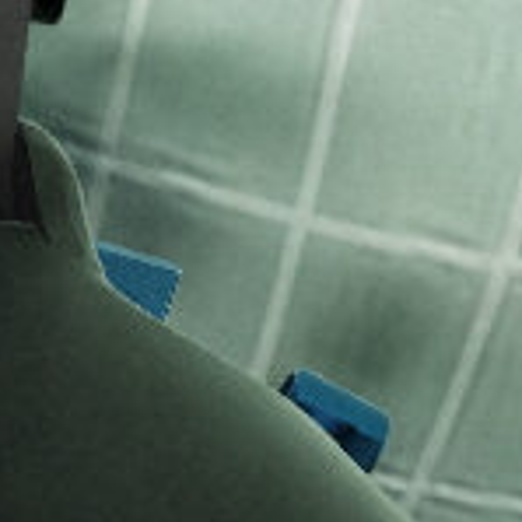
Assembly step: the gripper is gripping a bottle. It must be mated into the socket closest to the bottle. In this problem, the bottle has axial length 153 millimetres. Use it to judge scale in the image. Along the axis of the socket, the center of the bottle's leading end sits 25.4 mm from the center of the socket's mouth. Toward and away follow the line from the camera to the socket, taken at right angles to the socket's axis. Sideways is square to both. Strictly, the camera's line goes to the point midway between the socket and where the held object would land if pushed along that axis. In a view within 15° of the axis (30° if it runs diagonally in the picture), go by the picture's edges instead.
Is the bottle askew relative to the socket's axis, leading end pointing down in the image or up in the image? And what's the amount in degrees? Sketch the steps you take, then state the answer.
Leading end at [169, 304]
10 mm back along its center line: [115, 287]
If it were straight, that would be at [119, 278]
The difference has a component of 10.1 px down in the image
At about 5.68 px/mm, that's 10.1 / 5.68 = 1.8 mm
Its back end leans asin(1.8 / 10) = 10° that way, so its leading end points up in the image
=> 10° up
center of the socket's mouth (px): [271, 413]
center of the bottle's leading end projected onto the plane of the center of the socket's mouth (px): [297, 369]
